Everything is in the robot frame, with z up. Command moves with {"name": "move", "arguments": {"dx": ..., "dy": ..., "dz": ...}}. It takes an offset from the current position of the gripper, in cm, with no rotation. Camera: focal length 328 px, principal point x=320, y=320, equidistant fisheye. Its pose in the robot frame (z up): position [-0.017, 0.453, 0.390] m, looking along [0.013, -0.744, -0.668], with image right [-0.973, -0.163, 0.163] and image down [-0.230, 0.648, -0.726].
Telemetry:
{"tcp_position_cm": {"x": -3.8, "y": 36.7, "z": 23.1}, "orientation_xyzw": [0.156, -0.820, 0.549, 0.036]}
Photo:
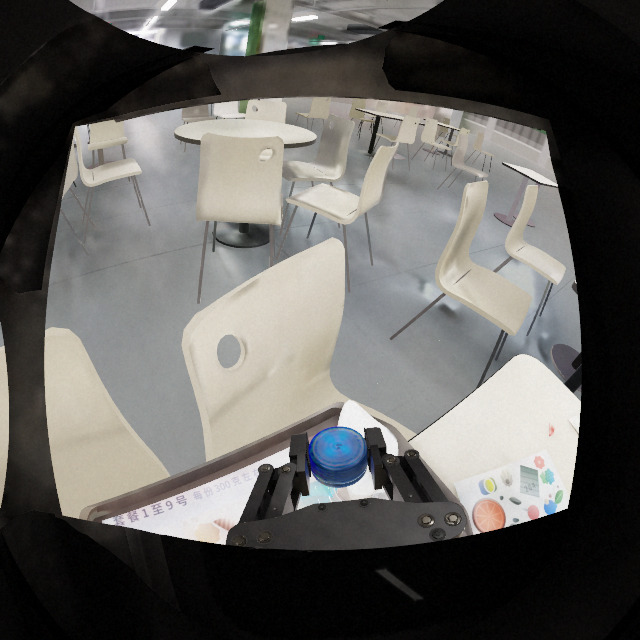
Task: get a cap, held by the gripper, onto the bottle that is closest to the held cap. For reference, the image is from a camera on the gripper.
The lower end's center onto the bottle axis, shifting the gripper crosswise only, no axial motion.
{"name": "move", "arguments": {"dx": -1.7, "dy": -0.1, "dz": 0.0}}
